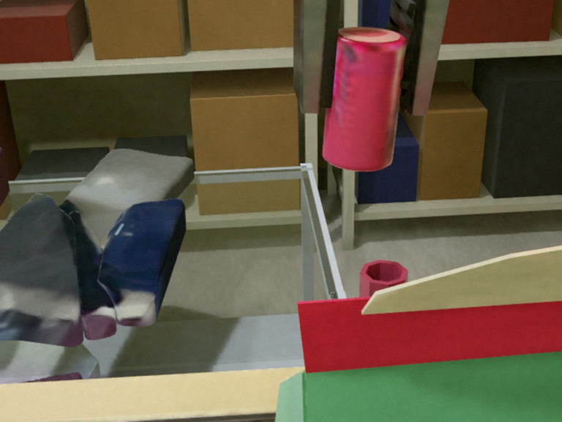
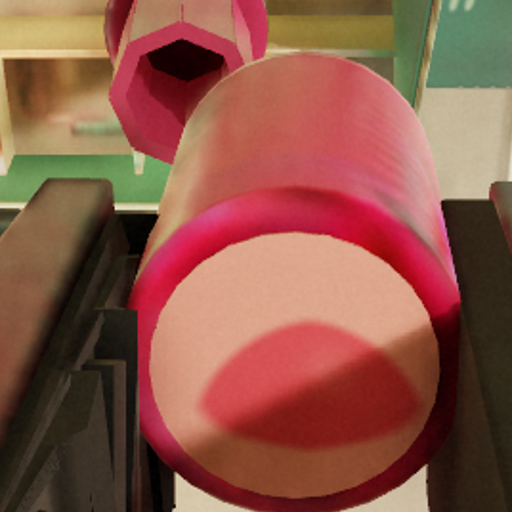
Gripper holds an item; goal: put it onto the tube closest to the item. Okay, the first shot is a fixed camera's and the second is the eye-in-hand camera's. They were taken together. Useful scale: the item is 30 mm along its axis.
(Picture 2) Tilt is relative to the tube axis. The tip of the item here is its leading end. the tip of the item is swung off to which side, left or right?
right
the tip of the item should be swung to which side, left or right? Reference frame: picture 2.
left
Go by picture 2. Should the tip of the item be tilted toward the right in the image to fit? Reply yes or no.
no
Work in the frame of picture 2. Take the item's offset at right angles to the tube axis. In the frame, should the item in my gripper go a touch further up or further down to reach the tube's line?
down
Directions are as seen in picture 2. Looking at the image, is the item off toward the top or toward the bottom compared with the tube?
It's off toward the top of the image.
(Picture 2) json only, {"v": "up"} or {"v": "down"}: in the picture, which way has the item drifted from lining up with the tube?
{"v": "up"}
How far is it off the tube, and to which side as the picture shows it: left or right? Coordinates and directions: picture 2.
8 mm to the right
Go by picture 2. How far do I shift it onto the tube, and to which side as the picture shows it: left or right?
8 mm to the left
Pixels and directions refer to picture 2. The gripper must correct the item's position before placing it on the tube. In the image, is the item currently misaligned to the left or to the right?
To the right
